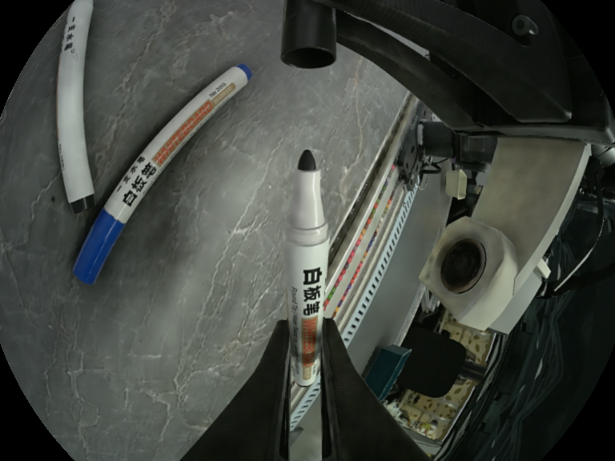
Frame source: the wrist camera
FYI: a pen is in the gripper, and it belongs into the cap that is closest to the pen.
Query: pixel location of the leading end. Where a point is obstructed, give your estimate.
[307, 149]
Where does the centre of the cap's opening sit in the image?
[308, 59]
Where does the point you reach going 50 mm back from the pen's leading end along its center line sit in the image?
[305, 296]
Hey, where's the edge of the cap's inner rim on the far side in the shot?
[308, 67]
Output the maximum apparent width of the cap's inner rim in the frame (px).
49 px
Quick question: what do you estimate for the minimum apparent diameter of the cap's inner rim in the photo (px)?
19 px
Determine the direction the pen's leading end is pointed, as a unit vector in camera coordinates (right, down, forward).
[0.01, -0.86, -0.50]
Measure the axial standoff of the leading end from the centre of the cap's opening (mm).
24.3 mm
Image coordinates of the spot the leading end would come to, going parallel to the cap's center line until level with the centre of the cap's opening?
[308, 59]
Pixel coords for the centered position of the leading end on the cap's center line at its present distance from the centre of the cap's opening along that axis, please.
[306, 149]
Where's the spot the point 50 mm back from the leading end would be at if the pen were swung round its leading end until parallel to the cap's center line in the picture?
[304, 318]
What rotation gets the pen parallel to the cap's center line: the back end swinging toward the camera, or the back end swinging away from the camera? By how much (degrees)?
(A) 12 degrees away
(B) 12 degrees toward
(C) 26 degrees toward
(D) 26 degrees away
B
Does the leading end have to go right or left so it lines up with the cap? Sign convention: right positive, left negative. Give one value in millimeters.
0.0
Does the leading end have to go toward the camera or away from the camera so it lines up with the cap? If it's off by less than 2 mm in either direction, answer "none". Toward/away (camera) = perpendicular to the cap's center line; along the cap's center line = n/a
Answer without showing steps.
none
